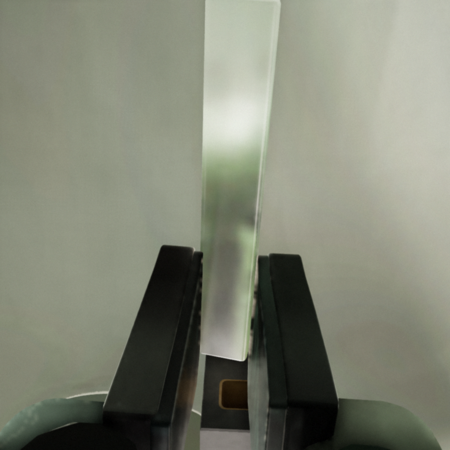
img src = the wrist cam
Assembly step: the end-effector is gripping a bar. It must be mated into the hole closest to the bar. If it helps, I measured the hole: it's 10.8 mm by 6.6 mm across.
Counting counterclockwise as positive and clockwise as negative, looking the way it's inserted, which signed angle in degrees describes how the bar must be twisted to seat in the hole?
11°
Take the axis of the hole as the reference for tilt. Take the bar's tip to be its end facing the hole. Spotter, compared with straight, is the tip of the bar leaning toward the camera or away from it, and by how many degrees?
Toward the camera, 4°
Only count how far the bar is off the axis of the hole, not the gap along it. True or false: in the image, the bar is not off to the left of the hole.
False
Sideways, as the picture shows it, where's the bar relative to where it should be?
Too far left
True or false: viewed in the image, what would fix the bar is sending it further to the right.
True
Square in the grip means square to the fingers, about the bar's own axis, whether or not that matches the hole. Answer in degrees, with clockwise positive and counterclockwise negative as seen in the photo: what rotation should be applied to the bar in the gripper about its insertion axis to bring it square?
-11°
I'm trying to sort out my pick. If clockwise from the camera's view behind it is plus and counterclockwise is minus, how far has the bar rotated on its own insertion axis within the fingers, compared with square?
11°
